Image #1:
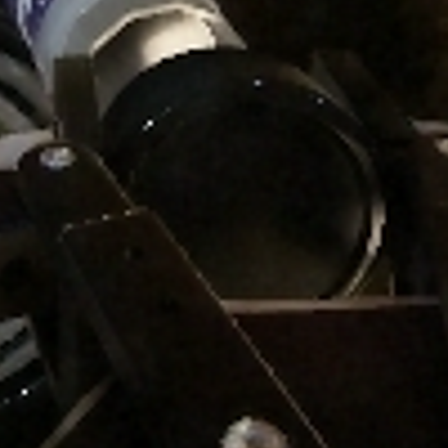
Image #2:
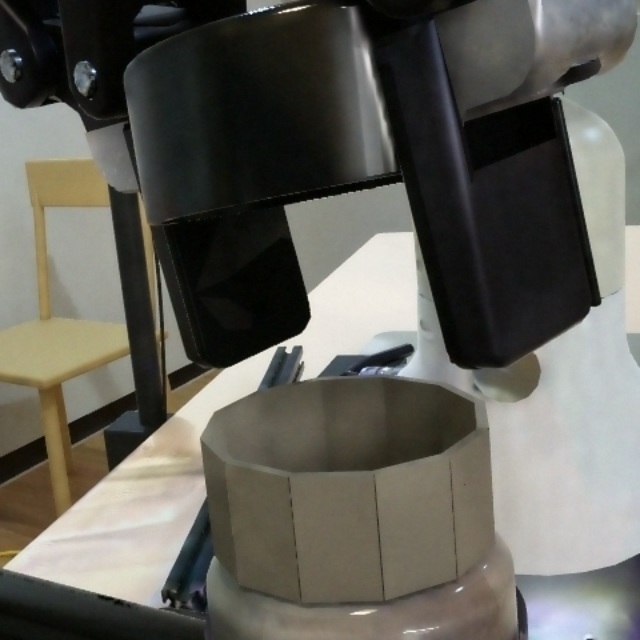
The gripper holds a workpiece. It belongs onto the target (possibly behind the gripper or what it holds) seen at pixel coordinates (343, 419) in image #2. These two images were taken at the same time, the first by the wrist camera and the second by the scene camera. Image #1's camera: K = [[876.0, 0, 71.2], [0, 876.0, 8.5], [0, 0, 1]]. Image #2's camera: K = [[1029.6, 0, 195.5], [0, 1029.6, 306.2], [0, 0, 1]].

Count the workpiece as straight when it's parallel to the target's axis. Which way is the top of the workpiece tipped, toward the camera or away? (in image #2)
away
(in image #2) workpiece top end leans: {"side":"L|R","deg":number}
{"side":"L","deg":3}
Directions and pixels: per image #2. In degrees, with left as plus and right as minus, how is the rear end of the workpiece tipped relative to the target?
+3°
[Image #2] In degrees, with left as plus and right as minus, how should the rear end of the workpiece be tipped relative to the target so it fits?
-3°
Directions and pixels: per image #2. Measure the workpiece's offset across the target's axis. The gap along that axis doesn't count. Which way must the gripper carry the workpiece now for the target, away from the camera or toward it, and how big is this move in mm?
Away from the camera, 1.6 mm.
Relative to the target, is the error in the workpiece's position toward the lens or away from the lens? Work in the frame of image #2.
Toward the lens
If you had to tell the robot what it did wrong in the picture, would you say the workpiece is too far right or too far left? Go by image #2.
I'd say it's too far left.
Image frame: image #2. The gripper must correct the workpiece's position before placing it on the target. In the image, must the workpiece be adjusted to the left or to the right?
To the right
